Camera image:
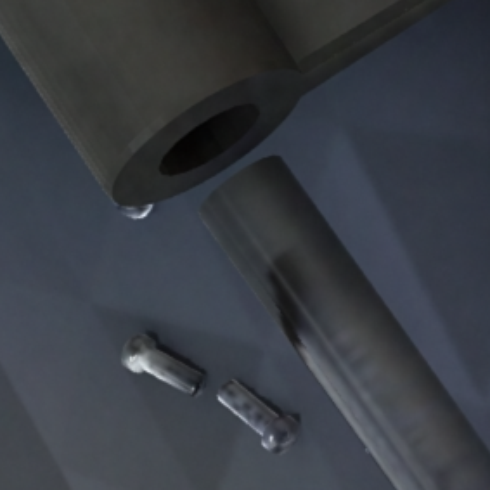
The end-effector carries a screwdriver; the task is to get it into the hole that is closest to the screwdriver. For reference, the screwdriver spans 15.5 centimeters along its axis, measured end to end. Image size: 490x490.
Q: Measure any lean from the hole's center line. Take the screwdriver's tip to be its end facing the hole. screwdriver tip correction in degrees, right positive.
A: 2
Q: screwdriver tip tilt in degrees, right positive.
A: -2
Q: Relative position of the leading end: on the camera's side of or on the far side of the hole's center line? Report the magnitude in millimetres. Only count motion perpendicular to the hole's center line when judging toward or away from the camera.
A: 5 mm to the far side
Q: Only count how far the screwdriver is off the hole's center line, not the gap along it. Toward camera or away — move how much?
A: 5 mm toward the camera.
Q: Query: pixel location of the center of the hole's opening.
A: [209, 140]
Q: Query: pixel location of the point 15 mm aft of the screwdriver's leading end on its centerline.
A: [364, 359]
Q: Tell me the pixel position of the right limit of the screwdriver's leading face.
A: [281, 156]
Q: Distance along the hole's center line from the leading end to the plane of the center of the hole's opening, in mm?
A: 2 mm
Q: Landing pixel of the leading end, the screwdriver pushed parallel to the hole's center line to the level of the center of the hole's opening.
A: [220, 157]
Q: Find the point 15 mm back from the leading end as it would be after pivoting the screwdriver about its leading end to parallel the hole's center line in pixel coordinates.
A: [357, 363]
